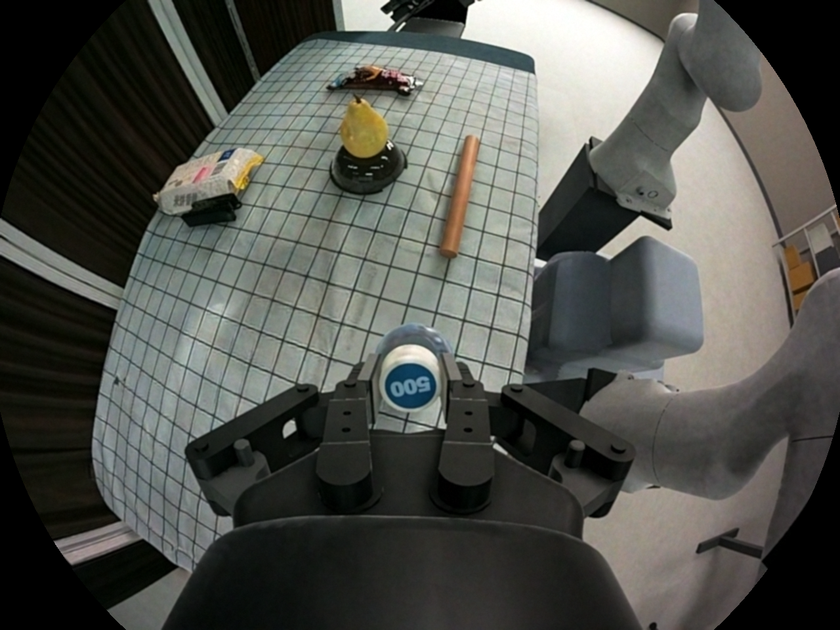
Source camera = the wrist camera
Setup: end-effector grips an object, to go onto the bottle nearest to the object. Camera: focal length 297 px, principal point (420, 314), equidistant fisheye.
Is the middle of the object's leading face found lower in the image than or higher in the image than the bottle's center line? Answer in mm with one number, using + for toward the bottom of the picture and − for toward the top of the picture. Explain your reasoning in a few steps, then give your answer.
Bottom at (410, 372), bottle at (415, 356)
Gap along the axis ≈ 18.1 mm
Pushed straight on, it lands at (410, 374)
Its miss has a component of 18.3 px toward the bottom of the picture
Scale that way ≈ 1.67 px/mm
Offset = 18.3 / 1.67 = 11.0 mm
=> +11.0

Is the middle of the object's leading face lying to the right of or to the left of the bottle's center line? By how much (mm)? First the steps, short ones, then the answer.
Bottom at (410, 372), bottle at (415, 356)
Gap along the axis ≈ 18.1 mm
Pushed straight on, it lands at (410, 374)
Its miss has a component of 4.9 px left
Scale that way ≈ 1.69 px/mm
Offset = 4.9 / 1.69 = 2.9 mm
=> left, 2.9 mm

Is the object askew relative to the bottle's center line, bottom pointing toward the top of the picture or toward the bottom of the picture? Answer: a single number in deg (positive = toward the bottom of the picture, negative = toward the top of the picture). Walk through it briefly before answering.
Bottom at (410, 372)
10 mm back along its center line: (410, 380)
If it were straight, that would be at (410, 371)
The difference has a component of 9.1 px toward the bottom of the picture
At about 1.99 px/mm, that's 9.1 / 1.99 = 4.6 mm
Its top leans asin(4.6 / 10) = 27° that way, so its bottom points toward the top of the picture
=> -27
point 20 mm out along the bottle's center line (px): (416, 351)
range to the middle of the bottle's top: 17.8 cm
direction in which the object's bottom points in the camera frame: [-0.02, -0.22, 0.98]
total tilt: 27°
